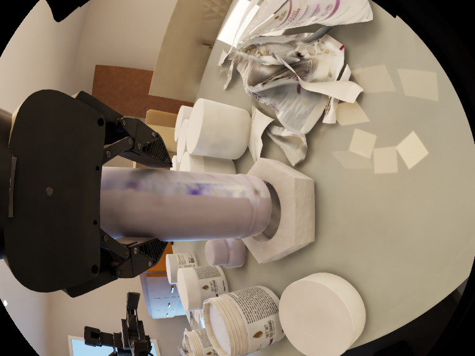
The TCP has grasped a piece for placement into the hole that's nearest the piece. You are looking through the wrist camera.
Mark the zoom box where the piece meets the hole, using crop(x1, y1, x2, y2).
crop(70, 90, 320, 340)
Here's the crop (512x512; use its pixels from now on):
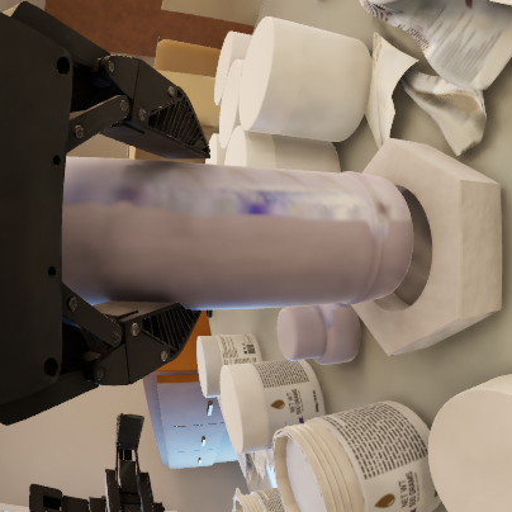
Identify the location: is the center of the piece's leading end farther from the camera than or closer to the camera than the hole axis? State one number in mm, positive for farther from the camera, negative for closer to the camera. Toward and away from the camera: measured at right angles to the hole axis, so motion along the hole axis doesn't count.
+6
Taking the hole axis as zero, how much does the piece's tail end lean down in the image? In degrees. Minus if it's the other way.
0
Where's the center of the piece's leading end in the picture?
(378, 237)
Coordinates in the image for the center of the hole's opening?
(388, 248)
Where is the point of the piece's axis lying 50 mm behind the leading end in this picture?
(302, 238)
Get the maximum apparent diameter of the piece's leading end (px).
112 px
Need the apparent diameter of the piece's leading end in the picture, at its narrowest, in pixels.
65 px
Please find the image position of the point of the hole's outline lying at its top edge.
(387, 184)
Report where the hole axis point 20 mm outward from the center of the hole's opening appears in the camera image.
(360, 249)
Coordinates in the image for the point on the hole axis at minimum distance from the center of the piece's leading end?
(384, 248)
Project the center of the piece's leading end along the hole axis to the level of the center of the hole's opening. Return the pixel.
(383, 237)
